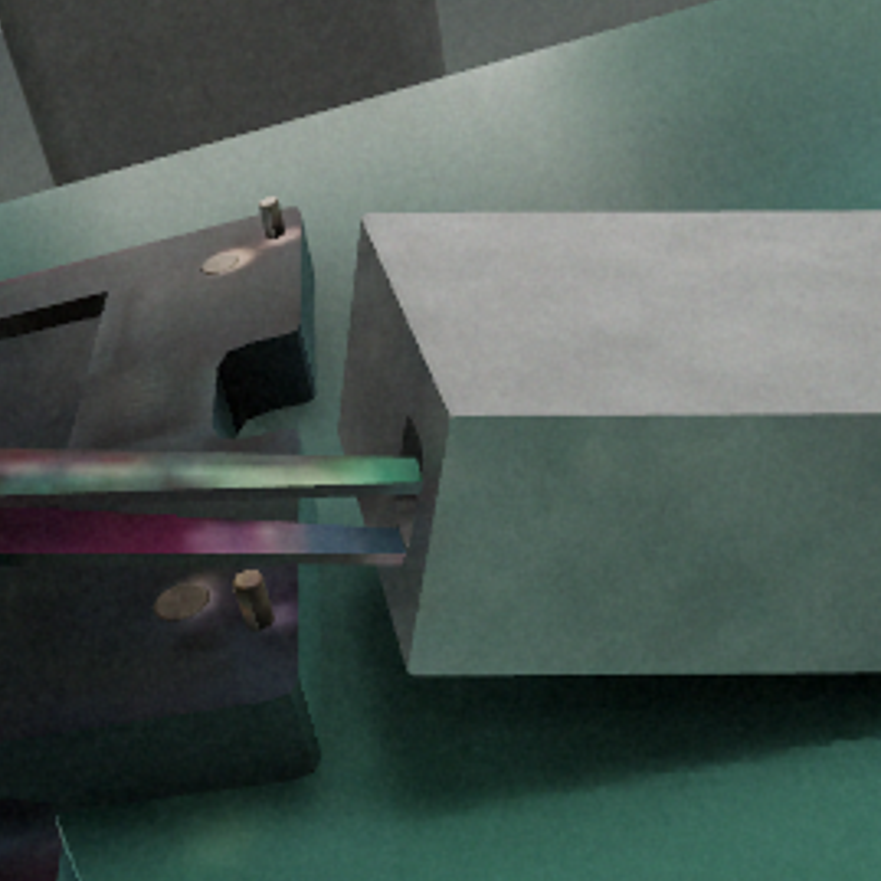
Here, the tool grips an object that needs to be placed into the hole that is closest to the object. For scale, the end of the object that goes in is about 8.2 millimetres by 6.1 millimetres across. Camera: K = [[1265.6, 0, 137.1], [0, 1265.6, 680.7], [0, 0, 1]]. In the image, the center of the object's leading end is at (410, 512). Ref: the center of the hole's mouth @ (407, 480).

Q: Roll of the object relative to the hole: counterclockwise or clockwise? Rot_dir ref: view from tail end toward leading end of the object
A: clockwise
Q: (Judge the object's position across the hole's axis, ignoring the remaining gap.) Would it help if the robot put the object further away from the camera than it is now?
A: Yes
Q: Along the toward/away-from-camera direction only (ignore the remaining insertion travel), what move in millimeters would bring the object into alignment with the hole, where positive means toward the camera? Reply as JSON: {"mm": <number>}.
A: {"mm": -6.1}
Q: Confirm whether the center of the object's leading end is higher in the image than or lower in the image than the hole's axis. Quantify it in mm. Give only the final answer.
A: 2.5 mm lower
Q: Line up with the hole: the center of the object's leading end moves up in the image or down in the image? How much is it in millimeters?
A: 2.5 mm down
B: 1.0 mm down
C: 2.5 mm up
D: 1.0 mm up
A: C
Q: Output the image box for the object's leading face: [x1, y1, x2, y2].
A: [398, 457, 423, 565]
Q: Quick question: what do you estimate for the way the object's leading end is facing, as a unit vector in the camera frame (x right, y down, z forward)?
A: [1.00, 0.00, 0.03]
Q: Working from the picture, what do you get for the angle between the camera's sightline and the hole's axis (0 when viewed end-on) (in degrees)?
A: 77
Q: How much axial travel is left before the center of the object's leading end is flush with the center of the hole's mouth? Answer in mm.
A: 1.1 mm
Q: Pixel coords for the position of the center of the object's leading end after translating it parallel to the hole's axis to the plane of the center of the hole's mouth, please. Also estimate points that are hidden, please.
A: (424, 512)
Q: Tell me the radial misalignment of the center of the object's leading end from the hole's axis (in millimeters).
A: 6.6
